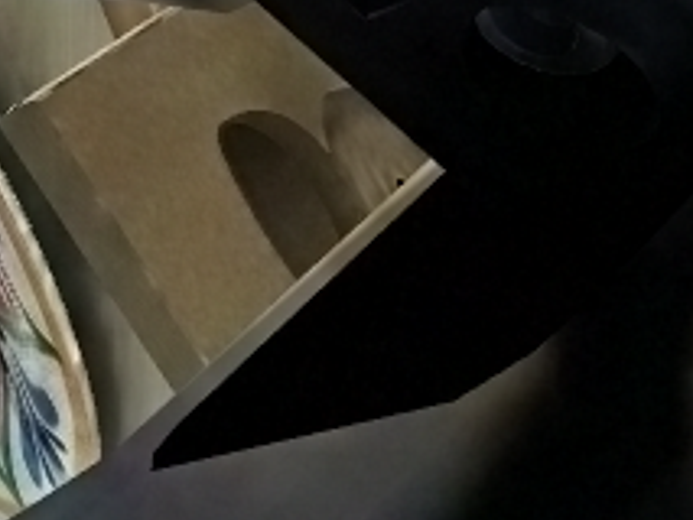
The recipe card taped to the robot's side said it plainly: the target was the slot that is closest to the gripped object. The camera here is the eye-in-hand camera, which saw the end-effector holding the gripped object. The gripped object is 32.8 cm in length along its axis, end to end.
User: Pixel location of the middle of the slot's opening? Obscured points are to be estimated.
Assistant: [308, 208]

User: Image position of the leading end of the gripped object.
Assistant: [388, 180]

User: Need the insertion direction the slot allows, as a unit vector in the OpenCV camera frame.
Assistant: [-0.50, 0.18, 0.85]

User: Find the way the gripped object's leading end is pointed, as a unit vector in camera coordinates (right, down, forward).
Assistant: [-0.31, 0.08, 0.95]

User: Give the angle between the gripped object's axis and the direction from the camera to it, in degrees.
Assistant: 16°

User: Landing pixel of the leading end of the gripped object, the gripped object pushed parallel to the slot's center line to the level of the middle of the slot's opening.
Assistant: [296, 205]

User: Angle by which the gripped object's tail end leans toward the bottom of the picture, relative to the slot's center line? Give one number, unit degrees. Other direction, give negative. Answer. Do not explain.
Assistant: +3

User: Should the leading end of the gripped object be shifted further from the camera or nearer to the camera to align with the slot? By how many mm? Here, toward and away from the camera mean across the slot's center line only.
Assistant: further, 1.5 mm

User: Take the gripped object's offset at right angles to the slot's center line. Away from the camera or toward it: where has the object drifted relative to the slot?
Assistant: Toward it

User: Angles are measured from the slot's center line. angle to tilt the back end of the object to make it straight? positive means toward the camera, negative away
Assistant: -13°

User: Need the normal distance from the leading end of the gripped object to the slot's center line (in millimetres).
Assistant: 1.7 mm

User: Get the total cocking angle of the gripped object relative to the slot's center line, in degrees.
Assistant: 13°
